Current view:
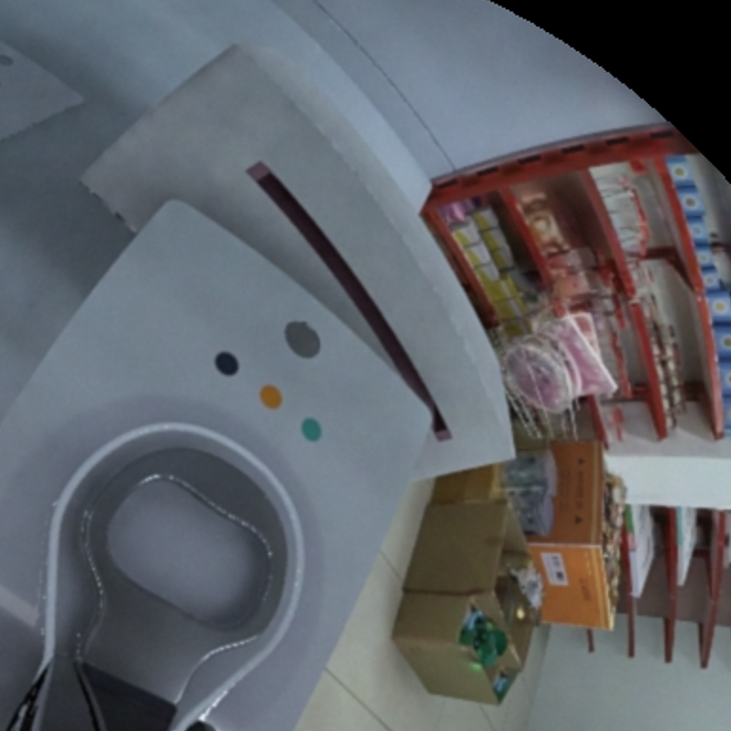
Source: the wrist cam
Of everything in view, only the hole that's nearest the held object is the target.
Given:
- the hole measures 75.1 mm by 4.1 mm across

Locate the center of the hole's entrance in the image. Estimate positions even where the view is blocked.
(369, 310)
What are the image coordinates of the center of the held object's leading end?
(321, 304)
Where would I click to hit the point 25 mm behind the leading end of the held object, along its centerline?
(274, 390)
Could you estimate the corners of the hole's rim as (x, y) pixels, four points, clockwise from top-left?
(255, 181), (271, 171), (448, 429), (434, 433)
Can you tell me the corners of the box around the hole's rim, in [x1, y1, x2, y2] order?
[255, 171, 448, 433]
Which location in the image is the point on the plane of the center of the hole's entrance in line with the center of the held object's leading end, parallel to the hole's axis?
(328, 281)
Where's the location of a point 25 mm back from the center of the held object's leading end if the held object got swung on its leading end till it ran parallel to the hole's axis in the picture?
(302, 363)
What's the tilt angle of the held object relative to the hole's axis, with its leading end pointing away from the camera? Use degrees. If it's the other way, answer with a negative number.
-20
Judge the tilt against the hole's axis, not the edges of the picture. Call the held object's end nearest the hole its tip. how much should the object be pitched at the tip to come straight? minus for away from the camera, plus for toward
-20°
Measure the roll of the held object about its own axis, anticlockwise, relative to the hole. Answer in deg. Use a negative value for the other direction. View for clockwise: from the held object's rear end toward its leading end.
11
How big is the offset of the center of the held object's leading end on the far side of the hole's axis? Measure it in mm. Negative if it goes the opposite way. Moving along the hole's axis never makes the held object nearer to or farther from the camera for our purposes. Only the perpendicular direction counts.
-4.5
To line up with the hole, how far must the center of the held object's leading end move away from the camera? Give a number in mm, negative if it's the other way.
4.5
